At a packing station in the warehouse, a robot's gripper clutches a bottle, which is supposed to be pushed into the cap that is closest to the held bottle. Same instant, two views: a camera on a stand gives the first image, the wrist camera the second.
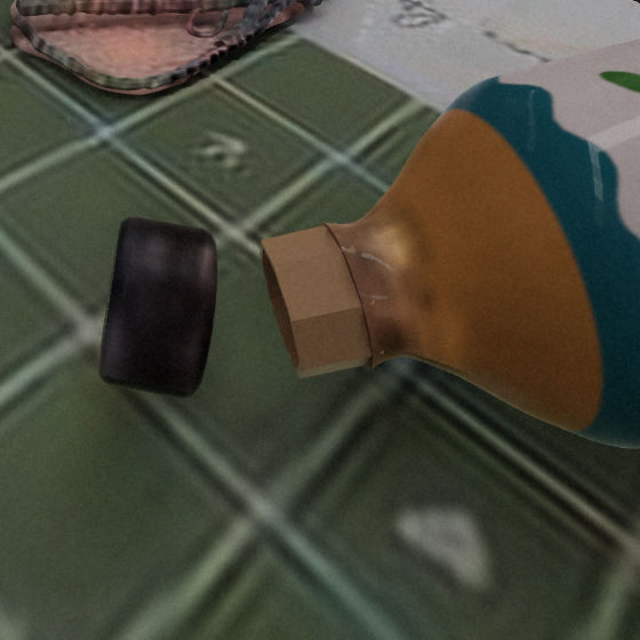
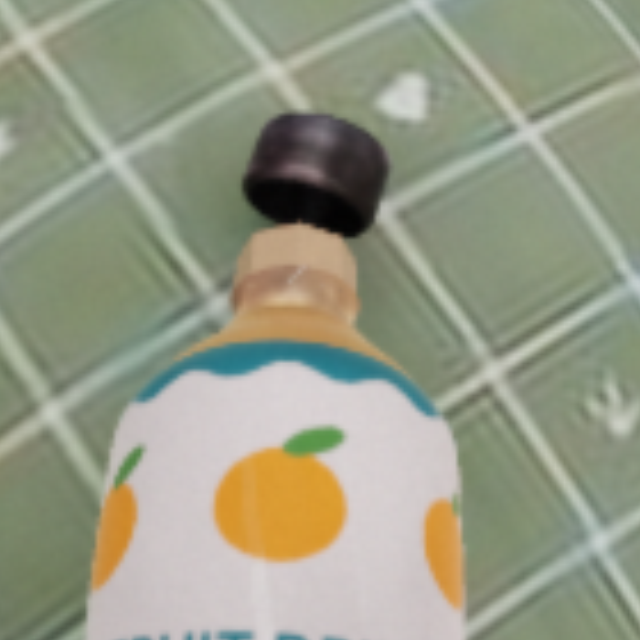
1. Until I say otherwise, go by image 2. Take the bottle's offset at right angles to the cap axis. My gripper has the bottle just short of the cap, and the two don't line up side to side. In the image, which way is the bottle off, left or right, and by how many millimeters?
Right, 2 mm
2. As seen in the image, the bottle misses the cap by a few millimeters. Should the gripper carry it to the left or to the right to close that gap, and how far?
To the left, 2 mm
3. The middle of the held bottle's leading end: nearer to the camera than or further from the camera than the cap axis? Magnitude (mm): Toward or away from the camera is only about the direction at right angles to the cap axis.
3 mm nearer
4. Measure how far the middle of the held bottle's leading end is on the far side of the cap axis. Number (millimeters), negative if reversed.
-3
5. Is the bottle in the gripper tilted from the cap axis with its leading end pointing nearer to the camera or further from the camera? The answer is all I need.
Further
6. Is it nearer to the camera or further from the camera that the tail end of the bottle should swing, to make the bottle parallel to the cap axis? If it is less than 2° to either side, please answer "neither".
Further
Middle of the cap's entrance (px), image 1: (203, 312)
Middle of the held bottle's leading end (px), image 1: (279, 308)
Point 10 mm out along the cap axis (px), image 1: (258, 322)
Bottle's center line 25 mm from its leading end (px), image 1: (418, 278)
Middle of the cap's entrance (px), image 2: (306, 210)
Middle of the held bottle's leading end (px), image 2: (296, 261)
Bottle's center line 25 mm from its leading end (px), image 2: (290, 359)
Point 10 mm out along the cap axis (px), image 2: (292, 250)
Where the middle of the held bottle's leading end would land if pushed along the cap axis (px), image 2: (314, 207)
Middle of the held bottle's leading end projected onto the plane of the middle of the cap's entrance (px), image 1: (205, 295)
